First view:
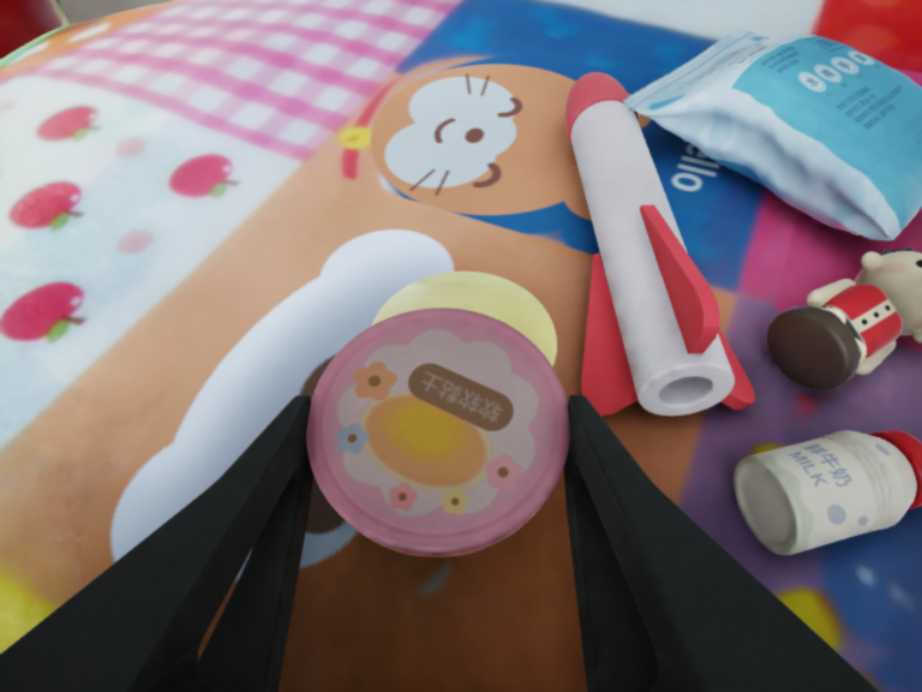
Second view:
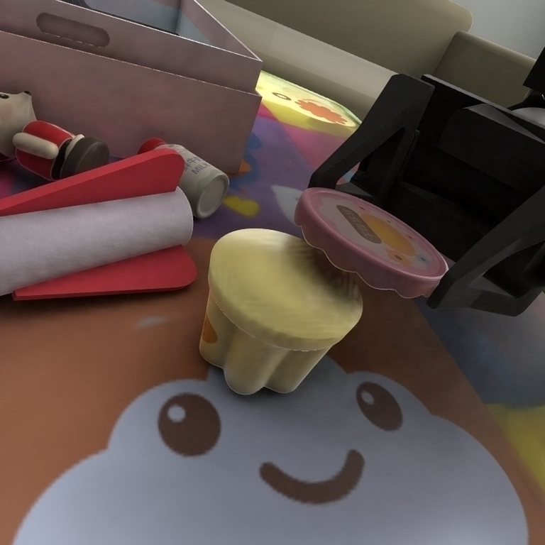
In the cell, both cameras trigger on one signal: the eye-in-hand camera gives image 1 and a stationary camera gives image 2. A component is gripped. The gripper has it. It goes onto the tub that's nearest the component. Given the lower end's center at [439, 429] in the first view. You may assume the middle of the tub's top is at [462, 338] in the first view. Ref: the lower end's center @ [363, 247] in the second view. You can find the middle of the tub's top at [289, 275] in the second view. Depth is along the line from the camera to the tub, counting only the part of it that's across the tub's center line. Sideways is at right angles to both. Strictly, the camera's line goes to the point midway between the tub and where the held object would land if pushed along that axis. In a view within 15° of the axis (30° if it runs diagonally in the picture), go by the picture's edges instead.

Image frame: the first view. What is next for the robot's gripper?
Tilt the component's back end 6.7° to the far side, pivoting on its lower end. Shift the component 7 mm right and 32 mm to the far side. Then push it straight on.
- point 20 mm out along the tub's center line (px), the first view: [460, 288]
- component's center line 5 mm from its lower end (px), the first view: [438, 421]
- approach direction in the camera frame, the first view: [0.02, 0.61, 0.79]
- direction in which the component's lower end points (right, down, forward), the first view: [0.01, 0.51, 0.86]
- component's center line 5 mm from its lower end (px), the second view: [371, 236]
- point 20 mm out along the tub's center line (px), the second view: [313, 225]
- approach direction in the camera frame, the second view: [-0.33, 0.75, 0.57]
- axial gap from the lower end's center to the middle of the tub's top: 7 mm
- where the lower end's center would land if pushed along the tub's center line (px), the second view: [354, 263]
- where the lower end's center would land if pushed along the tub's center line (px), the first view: [441, 445]
